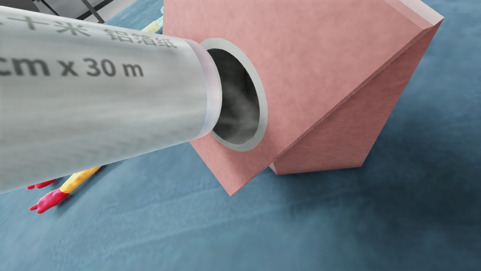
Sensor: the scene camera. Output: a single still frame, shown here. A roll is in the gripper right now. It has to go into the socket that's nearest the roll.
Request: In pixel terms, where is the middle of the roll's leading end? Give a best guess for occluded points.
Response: [193, 91]

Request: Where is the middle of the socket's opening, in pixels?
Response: [222, 101]

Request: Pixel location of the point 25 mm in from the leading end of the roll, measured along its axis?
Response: [127, 95]

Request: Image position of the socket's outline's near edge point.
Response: [256, 91]

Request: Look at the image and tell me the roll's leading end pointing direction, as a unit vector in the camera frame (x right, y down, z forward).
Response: [0.66, -0.22, 0.72]

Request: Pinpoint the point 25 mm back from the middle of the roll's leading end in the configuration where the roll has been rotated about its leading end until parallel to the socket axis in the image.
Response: [131, 111]

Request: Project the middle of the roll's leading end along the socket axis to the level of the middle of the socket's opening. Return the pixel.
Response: [209, 86]

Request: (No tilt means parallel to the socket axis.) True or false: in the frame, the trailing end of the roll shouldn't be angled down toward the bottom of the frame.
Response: False

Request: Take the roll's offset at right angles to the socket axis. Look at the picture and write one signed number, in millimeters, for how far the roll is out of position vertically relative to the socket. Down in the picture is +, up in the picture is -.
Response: -7.6 mm

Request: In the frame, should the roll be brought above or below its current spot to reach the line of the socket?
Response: Below

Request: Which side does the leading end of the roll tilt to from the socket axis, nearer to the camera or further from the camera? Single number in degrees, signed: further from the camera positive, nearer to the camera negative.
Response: 7

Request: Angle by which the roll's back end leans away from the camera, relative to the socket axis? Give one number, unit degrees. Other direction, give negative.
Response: -7

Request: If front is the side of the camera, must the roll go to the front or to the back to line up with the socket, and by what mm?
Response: To the front, 5.1 mm.

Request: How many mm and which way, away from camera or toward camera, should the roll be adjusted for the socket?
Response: 5.1 mm toward the camera.
